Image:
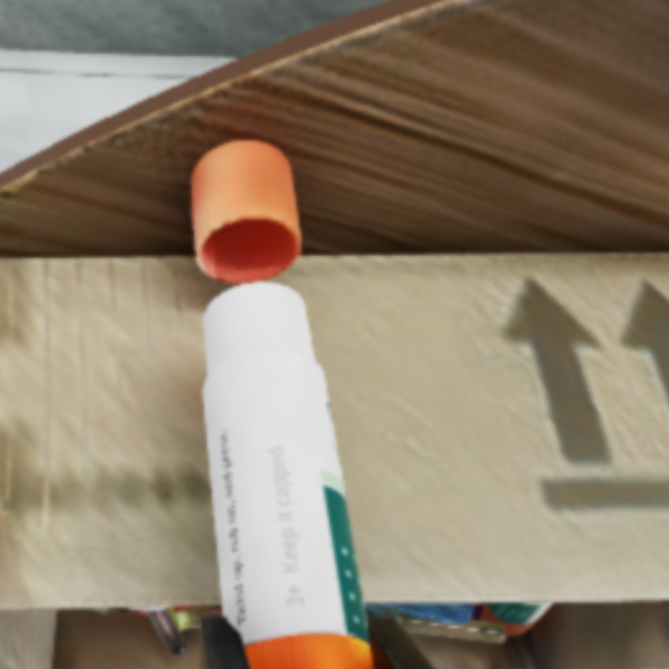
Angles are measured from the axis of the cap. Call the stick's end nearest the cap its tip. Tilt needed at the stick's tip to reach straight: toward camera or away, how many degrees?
Toward, 4°

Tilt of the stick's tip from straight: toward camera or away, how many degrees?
Away, 4°

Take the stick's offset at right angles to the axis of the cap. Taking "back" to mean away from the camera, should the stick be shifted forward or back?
back

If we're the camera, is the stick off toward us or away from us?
toward us

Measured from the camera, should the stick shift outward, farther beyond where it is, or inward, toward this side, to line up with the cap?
Outward
